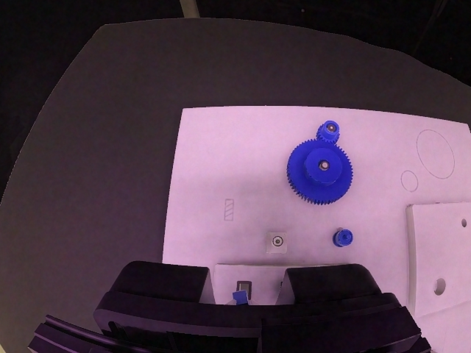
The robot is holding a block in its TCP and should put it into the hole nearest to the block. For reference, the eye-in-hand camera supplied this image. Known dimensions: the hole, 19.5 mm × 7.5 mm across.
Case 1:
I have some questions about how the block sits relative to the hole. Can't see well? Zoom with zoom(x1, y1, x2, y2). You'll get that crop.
zoom(200, 253, 300, 353)
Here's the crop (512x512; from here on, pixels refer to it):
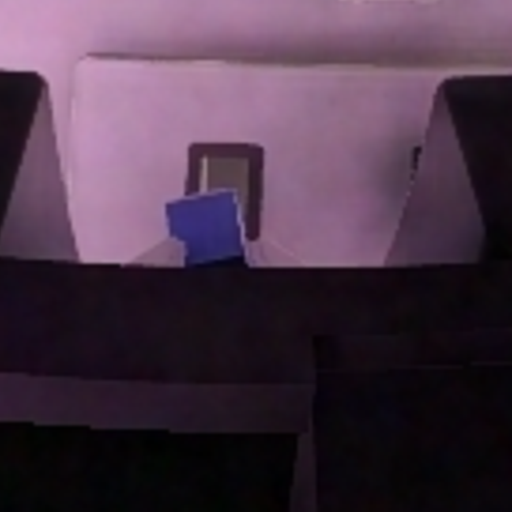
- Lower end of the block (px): (215, 251)
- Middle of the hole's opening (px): (222, 216)
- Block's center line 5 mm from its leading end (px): (215, 259)
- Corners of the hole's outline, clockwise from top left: (201, 156), (249, 158), (243, 275), (196, 272)
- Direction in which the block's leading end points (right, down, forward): [0.02, 0.30, 0.95]
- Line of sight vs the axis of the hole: 10°
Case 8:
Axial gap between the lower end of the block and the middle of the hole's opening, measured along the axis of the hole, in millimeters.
Can't tell exactly from nearly end-on: roughly 6 to 27 mm. A side view would help.
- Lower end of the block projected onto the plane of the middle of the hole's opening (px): (223, 232)
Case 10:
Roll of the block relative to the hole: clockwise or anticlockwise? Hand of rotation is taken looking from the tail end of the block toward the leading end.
Anticlockwise
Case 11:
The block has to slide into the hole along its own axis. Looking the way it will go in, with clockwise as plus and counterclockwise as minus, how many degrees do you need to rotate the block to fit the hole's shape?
+14°
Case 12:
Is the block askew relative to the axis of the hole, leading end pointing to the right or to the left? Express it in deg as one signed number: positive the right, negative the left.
-5
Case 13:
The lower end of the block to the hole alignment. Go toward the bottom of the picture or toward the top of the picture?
Up
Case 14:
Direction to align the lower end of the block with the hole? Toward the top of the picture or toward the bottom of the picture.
Up
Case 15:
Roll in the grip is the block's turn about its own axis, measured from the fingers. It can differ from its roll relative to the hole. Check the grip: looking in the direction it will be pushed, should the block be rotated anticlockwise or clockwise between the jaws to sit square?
It should be rotated clockwise between the jaws.
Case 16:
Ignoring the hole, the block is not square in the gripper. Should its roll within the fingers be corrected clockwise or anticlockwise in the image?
Clockwise
